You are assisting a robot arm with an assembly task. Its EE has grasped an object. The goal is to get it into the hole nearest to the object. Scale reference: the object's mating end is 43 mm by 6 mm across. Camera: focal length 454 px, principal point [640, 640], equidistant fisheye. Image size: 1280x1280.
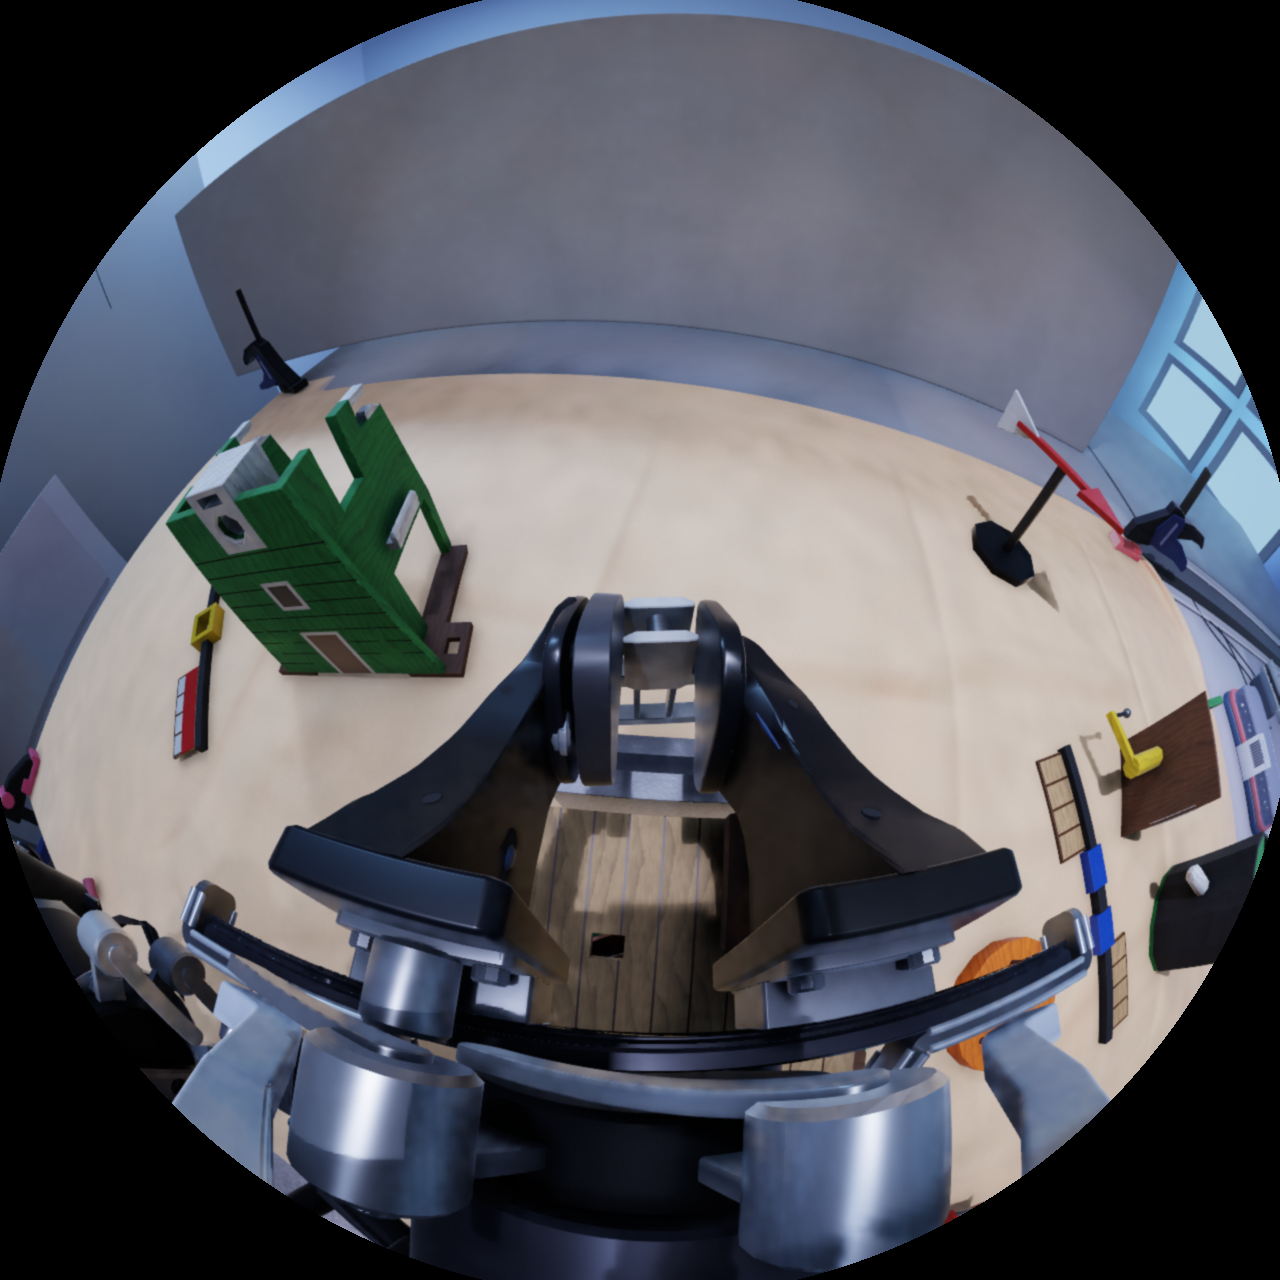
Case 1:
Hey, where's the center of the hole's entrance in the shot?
[646, 763]
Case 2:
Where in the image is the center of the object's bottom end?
[651, 720]
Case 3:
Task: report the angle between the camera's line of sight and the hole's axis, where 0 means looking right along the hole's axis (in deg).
16.1°
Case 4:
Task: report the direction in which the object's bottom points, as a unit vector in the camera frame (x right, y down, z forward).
[-0.01, 0.52, 0.85]
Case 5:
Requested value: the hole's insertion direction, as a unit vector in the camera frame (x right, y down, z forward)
[0.00, 0.52, 0.85]
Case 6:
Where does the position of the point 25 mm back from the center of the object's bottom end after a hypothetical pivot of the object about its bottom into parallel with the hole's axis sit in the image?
[653, 691]
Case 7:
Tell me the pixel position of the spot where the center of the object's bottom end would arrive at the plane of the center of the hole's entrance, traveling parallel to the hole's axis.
[650, 733]
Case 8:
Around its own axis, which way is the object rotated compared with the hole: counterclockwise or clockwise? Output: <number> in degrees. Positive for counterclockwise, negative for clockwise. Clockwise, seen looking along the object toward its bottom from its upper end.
6.5
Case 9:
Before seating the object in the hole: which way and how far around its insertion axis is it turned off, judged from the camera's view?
counterclockwise 6.5°
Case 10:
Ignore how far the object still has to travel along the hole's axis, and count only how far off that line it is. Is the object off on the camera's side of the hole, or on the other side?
the other side
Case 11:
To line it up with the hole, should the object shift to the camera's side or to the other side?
the camera's side
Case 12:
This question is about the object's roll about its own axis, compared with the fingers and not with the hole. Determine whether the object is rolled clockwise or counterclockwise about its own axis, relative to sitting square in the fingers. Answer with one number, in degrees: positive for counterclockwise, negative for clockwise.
5.5
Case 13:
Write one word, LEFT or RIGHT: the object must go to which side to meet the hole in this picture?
LEFT
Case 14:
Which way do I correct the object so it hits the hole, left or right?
left
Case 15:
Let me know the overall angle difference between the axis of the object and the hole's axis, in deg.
0.3°
